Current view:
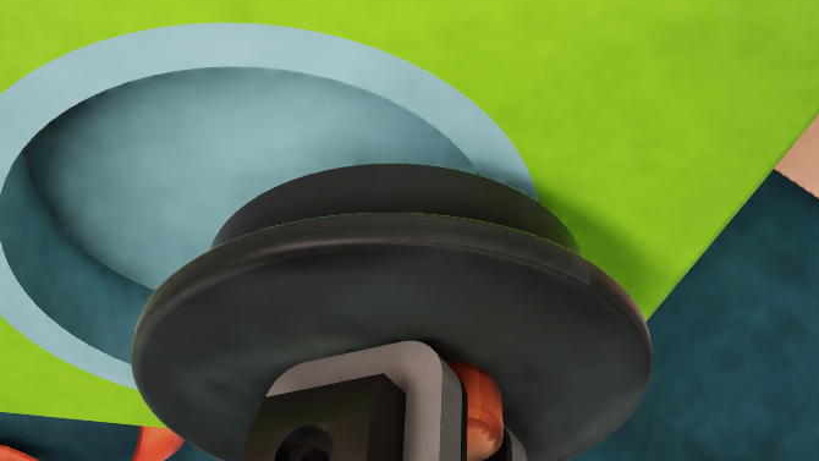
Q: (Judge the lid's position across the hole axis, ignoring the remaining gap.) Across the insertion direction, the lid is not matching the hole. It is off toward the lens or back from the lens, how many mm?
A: Back from the lens, 0.6 mm.
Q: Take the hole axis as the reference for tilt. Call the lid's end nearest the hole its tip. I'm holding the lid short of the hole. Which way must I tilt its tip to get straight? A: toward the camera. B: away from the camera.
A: B
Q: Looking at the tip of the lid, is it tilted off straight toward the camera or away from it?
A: Toward
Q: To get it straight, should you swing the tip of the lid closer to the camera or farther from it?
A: farther
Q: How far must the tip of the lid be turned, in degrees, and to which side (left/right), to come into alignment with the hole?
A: 3 degrees, left
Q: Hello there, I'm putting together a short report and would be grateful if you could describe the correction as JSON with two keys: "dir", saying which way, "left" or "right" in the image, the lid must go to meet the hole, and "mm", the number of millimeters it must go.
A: {"dir": "left", "mm": 17.9}
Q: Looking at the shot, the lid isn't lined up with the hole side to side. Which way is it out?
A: Right
